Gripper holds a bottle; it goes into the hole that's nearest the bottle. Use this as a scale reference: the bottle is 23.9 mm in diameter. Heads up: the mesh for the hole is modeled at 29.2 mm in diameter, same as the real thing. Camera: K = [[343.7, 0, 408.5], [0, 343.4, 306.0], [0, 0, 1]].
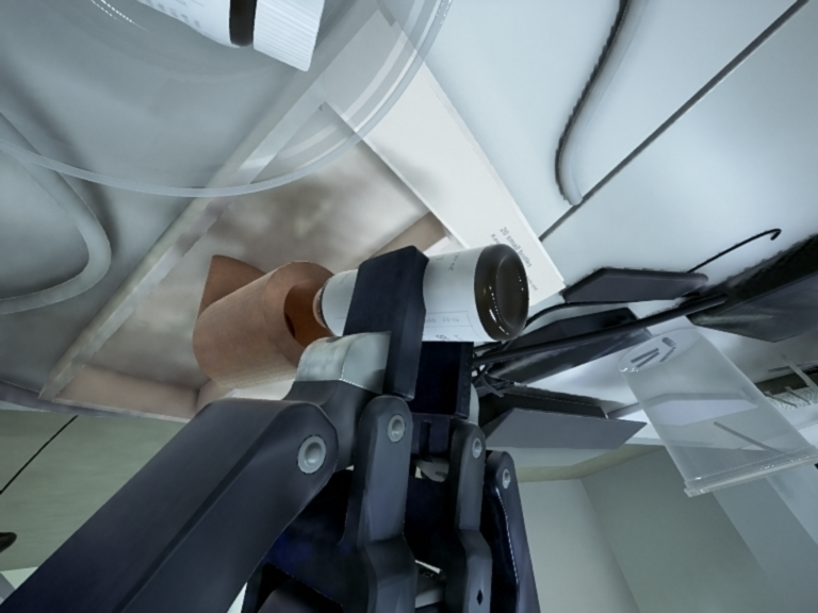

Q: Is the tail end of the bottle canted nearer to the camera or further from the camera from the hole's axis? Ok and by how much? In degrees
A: nearer, 7°
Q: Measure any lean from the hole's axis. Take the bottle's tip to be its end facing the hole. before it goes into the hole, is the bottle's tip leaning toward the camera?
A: no
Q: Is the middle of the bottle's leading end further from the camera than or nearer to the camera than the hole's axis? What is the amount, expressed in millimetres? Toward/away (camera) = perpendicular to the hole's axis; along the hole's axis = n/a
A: nearer, 3.3 mm
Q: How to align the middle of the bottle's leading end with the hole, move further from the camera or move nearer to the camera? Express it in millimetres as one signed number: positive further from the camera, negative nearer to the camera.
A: 3.3
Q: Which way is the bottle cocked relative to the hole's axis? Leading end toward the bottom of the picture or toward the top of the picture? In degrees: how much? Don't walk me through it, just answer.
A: up, 9°
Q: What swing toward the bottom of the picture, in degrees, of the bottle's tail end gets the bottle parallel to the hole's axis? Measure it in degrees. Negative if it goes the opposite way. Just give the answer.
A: -9
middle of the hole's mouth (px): (316, 315)
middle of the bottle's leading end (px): (331, 307)
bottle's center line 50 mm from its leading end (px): (443, 297)
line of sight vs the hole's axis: 41°
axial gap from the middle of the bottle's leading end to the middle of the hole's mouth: 13.1 mm
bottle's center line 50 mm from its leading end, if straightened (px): (446, 265)
